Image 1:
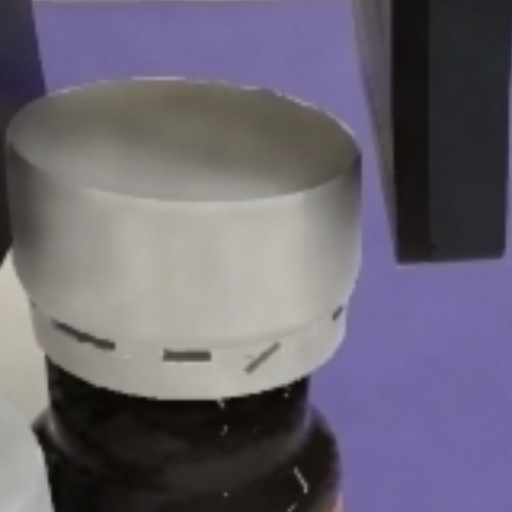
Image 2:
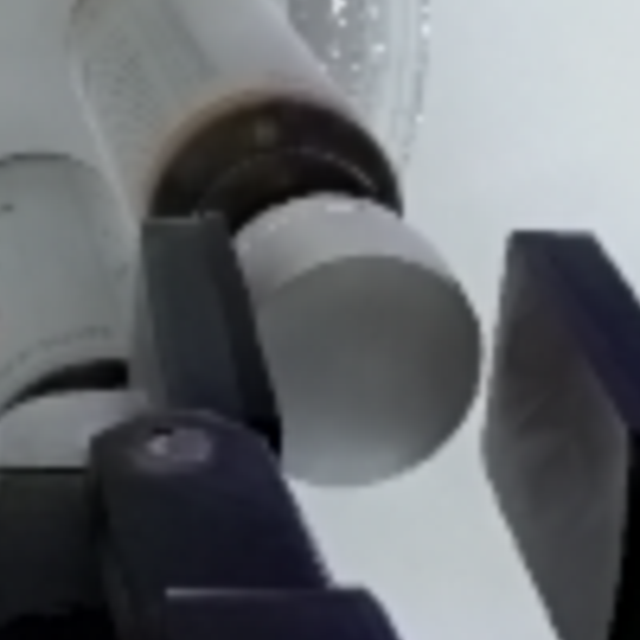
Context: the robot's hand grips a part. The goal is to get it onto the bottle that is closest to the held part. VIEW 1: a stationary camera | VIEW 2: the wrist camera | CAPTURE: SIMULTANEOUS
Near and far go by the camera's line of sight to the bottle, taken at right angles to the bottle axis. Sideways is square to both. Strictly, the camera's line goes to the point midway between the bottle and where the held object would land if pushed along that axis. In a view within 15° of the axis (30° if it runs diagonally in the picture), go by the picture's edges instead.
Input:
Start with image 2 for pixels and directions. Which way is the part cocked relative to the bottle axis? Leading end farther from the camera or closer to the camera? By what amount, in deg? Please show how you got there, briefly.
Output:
If it were straight, the part would be seen about 28° from end-on
It's seen about 28° from end-on
Its rear end leans 28 - 28 = 0°
=> 0°
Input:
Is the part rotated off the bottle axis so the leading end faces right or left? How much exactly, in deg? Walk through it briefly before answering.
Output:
Leading end at [318, 306]
10 mm back along its center line: [346, 356]
If it were straight, that would be at [347, 356]
The difference has a component of 0.6 px left
At about 12.34 px/mm, that's 0.6 / 12.34 = 0.0 mm
Its rear end leans asin(0.0 / 10) = 0° that way
=> 0°
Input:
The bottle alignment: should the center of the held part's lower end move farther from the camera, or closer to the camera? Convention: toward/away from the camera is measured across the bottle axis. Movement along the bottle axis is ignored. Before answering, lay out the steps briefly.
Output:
Image 2: leading end at [318, 306], bottle at [298, 269]
Image 1: leading end at [194, 318], bottle at [181, 349]
Let g be the gap along the axis, d the offset away from image 2's camera, and s the offset to the right in image 2
s ≈ -0.1 mm
In image 2 it looks 3.6 mm out along the axis: 0.45 g + 0.89 d = 3.6
In image 1 it looks 2.1 mm out along the axis: 0.86 g - 0.47 d + 0.22 s = 2.1
Solving: g = 3.7 mm, d = 2.2 mm
=> Closer
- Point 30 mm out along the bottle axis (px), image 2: [388, 428]
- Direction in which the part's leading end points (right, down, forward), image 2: [-0.12, -0.43, 0.90]
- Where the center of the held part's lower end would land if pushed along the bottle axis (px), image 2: [309, 289]
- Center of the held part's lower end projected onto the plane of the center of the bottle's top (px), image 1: [195, 364]
